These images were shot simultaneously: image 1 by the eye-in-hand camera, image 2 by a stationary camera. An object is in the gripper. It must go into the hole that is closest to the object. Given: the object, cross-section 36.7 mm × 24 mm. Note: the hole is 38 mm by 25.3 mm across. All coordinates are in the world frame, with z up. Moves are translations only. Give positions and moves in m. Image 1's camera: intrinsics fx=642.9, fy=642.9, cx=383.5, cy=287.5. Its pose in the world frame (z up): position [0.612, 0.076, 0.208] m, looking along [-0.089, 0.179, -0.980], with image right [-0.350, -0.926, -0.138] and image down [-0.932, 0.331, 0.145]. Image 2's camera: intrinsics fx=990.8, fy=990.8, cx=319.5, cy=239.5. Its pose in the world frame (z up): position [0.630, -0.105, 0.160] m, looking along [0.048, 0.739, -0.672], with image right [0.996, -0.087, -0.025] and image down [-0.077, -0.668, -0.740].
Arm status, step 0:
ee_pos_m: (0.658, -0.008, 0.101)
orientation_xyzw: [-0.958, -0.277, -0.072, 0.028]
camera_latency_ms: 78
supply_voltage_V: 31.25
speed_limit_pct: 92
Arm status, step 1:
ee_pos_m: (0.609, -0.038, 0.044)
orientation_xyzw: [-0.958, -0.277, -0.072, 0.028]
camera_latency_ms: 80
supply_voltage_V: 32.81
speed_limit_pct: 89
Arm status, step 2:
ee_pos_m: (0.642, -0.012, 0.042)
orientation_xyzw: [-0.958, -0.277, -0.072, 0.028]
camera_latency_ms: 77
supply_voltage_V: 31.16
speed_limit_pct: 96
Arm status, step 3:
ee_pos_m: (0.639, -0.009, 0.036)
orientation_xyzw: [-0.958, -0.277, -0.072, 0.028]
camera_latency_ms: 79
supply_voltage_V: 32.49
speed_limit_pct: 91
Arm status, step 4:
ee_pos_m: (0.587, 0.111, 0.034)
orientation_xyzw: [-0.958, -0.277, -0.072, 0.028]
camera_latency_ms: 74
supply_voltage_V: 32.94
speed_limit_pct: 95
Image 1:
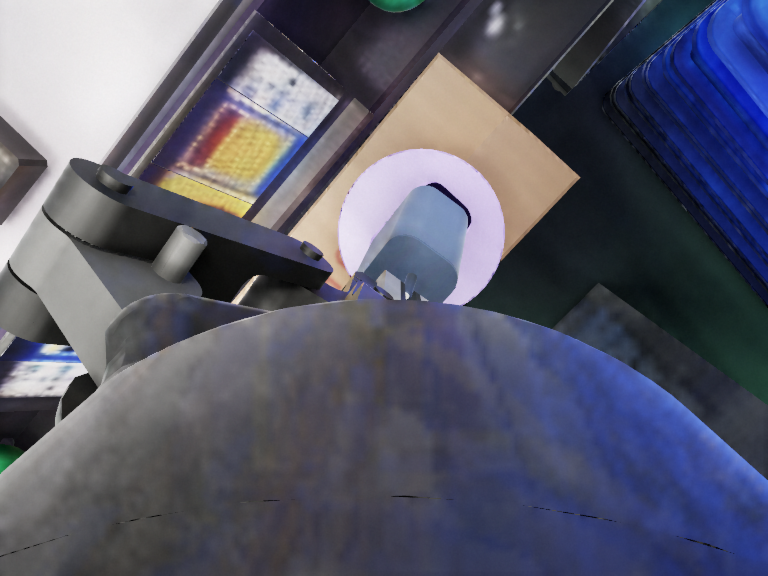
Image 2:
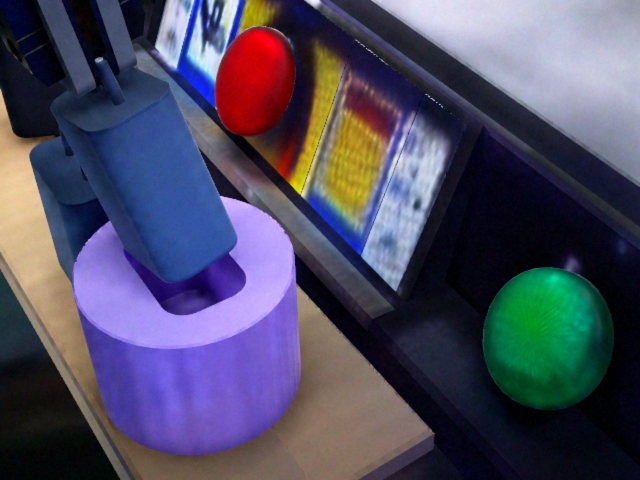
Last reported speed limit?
95%
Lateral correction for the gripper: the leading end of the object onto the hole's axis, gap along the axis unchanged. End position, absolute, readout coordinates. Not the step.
(0.587, 0.111, 0.034)
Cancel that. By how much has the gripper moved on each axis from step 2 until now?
(-0.055, 0.123, -0.008)
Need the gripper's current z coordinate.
0.034 m
